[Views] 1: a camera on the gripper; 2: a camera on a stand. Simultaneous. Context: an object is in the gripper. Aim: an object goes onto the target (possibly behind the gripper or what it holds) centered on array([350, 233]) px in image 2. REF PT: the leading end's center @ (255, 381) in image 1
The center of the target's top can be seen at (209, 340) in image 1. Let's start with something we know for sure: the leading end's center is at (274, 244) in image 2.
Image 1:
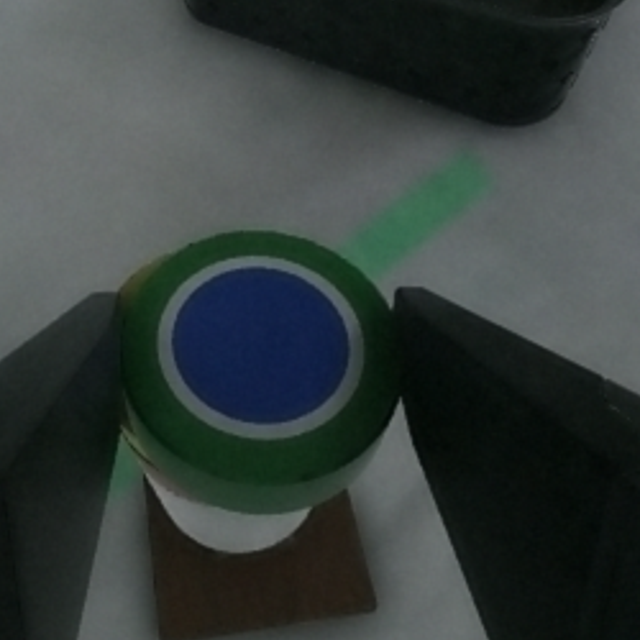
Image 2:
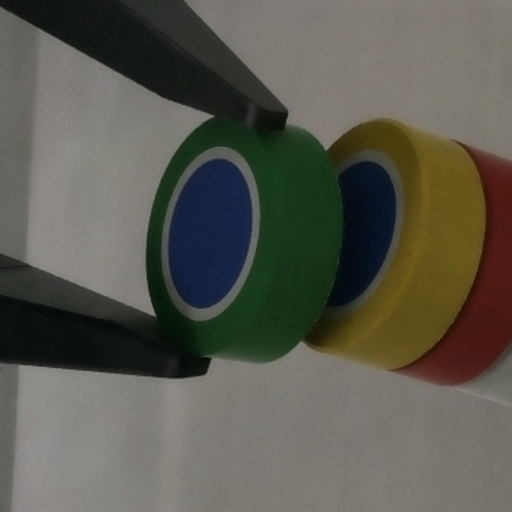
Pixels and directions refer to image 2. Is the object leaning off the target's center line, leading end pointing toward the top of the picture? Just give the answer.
yes

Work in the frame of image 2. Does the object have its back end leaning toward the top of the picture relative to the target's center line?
no

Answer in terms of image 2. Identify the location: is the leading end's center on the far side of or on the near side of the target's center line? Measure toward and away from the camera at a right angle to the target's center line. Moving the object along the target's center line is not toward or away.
far side

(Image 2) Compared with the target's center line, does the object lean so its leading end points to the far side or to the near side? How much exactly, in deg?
far side, 3 deg

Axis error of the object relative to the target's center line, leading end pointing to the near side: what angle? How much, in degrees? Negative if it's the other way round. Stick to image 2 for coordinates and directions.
-3
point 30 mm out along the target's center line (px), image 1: (187, 245)
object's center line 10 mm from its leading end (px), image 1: (258, 350)
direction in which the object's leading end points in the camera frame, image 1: [0.03, 0.64, 0.77]
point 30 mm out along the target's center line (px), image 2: (199, 184)
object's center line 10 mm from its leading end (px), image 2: (224, 236)
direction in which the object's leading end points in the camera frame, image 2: [0.79, 0.13, 0.60]
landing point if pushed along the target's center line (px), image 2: (304, 254)
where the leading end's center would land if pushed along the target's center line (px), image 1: (257, 396)

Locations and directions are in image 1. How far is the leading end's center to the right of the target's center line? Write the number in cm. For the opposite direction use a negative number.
0.60

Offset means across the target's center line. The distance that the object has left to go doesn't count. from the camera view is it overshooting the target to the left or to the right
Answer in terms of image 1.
to the right

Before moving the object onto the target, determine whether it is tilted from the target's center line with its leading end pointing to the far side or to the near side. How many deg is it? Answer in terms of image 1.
near side, 3 deg

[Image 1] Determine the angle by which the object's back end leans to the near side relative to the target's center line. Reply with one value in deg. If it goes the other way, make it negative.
-3

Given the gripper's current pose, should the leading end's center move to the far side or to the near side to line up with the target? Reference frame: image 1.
far side

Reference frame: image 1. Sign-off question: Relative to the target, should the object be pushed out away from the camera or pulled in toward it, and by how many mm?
Out away from the camera, 11.3 mm
